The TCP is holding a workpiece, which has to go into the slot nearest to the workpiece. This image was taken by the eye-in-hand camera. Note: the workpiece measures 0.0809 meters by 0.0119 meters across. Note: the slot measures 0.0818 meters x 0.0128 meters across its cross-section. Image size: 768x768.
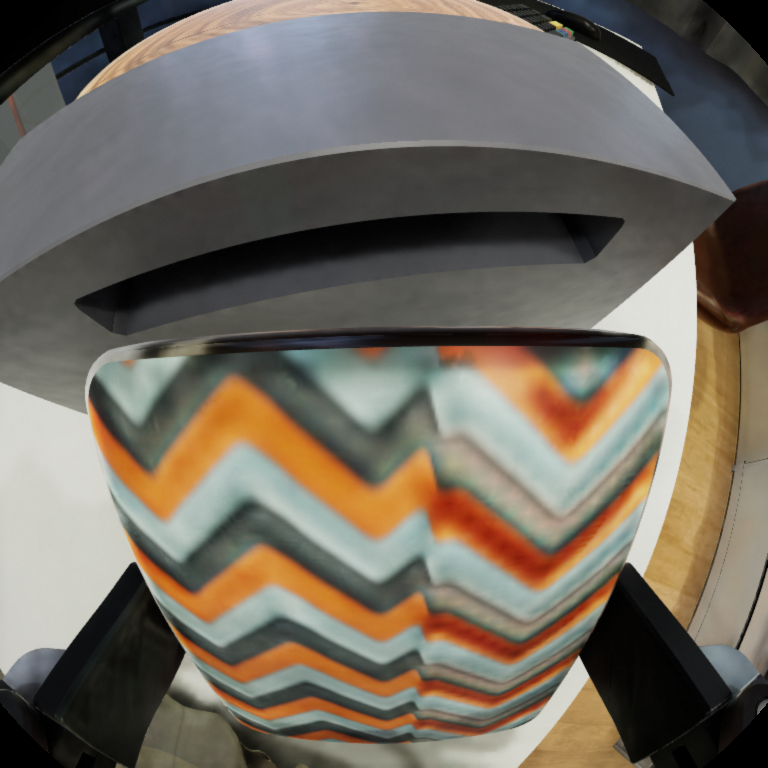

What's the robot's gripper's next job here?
Swing the workpiece's back end 9.5° right and 28.1° toward the camera, pivoting on its leading end. Turn it 4.5° clockwise, as seen from its back end. Then slide it straight in.
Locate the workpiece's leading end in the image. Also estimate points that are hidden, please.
(371, 328)
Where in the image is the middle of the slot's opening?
(359, 255)
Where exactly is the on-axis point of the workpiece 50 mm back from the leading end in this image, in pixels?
(382, 628)
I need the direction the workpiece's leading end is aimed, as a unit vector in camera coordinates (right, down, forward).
[-0.02, -0.98, -0.21]
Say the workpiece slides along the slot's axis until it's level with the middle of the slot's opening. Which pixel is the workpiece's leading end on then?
(357, 255)
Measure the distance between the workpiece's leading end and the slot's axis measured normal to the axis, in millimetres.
0.3 mm
